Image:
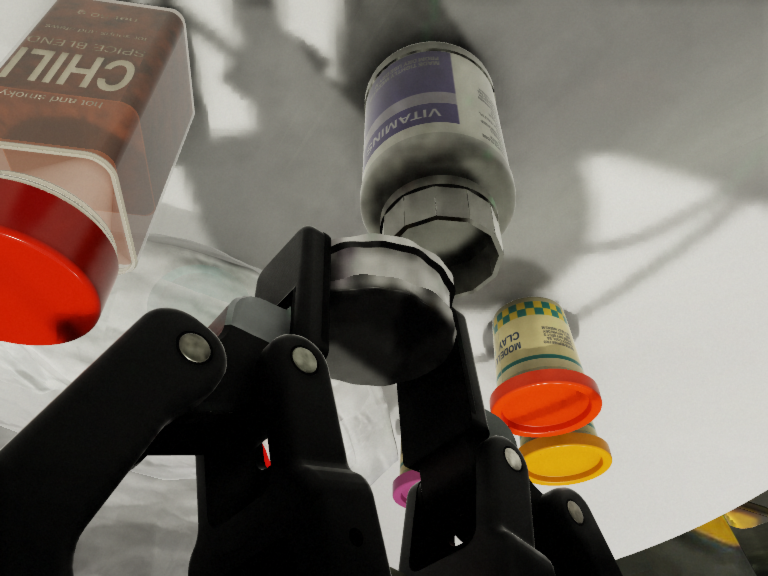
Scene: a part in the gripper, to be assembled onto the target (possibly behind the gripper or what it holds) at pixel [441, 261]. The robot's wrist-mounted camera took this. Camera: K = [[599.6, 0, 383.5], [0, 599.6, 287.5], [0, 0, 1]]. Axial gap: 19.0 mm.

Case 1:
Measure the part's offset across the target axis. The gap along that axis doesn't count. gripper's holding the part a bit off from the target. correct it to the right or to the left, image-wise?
to the right

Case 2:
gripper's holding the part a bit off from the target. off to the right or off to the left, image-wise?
to the left

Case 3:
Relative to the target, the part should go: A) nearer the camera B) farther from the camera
B

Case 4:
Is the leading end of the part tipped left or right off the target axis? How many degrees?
1° right
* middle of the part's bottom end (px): (372, 292)
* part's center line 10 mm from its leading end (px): (371, 325)
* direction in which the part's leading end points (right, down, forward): [0.02, -0.75, 0.66]
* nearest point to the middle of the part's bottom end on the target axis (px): (446, 315)
